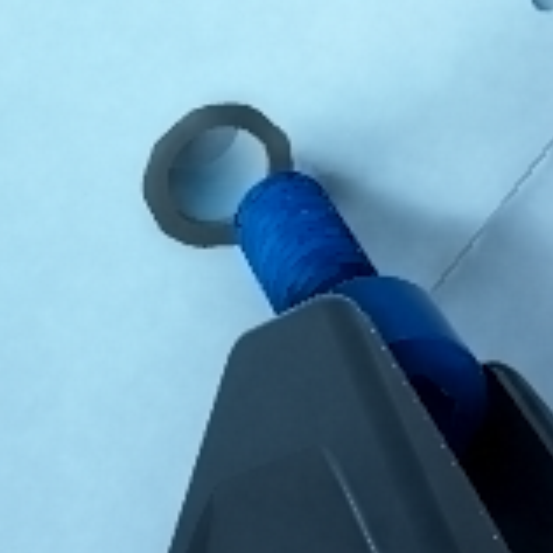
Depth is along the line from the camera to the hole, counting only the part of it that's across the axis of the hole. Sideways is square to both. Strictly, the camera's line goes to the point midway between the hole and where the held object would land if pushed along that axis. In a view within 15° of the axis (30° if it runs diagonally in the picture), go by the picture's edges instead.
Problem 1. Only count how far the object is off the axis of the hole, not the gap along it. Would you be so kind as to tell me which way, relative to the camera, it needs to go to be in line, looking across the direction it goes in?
Toward the camera

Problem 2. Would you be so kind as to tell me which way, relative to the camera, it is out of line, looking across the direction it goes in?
Away from the camera

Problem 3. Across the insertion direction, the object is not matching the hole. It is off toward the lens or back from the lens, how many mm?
Back from the lens, 3 mm.

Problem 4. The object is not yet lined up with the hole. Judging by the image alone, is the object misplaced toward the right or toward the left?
Toward the right
